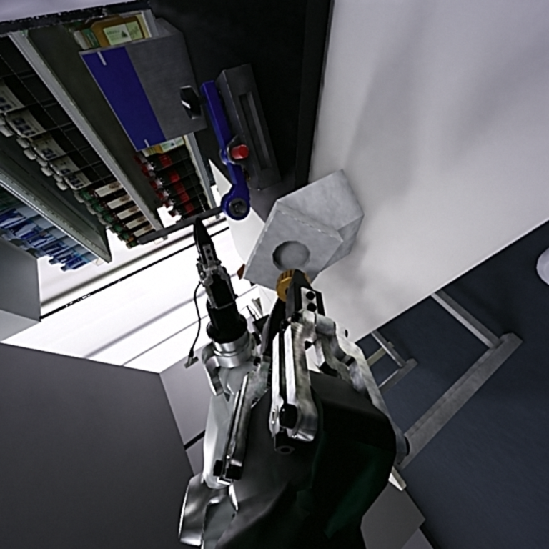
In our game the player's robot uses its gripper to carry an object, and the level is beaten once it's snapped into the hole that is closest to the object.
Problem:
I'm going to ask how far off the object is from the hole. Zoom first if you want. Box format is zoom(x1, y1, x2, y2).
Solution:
zoom(240, 210, 340, 310)
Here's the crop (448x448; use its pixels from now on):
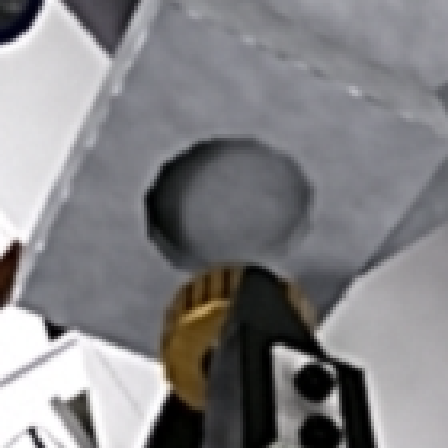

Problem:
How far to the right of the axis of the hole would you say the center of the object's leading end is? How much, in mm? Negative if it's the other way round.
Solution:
0.1

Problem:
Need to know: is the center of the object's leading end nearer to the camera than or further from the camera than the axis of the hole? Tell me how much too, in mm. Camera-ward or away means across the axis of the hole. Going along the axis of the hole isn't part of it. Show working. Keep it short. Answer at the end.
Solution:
Leading end at [238, 325], hole at [229, 213]
Gap along the axis ≈ 18.4 mm
Pushed straight in, it lands at [234, 270]
Its miss has a component of 57.4 px further from the camera
Scale that way ≈ 4.13 px/mm
Offset = 57.4 / 4.13 = 13.9 mm
Answer: 13.9 mm further

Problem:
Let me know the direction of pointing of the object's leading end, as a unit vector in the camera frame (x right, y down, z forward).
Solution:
[0.08, -0.58, 0.81]

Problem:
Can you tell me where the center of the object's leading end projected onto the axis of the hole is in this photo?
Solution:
[233, 266]
